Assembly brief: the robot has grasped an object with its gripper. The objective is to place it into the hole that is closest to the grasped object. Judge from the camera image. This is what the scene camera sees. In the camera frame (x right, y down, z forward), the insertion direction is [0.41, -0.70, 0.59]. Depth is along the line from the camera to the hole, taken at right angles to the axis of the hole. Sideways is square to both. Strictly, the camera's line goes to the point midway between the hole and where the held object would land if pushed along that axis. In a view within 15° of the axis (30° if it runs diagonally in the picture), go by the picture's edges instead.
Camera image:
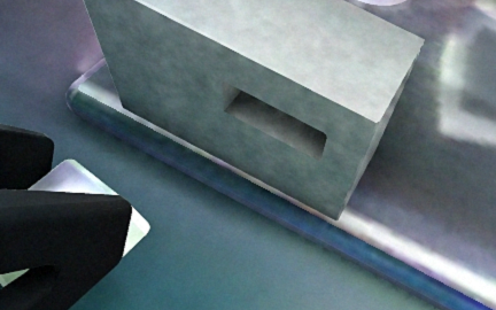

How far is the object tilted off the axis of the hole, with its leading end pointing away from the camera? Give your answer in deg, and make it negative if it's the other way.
-9.1
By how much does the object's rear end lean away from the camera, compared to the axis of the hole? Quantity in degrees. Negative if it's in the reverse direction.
9.1
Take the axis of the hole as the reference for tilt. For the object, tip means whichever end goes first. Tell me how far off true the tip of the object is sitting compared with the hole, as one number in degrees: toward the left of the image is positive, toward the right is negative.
-7.6°
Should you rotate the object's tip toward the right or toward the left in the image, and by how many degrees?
Toward the left, 7.6°
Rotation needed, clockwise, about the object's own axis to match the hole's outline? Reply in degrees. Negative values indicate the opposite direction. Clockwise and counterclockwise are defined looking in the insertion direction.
20.9
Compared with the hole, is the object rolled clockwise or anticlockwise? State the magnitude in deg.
20.9 deg anticlockwise
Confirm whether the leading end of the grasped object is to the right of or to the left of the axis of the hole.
left
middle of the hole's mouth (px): (272, 122)
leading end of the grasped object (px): (110, 190)
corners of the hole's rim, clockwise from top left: (221, 80), (327, 134), (320, 161), (223, 111)
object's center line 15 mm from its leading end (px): (45, 245)
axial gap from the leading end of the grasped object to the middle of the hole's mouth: 32 mm
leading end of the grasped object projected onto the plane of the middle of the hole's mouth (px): (200, 92)
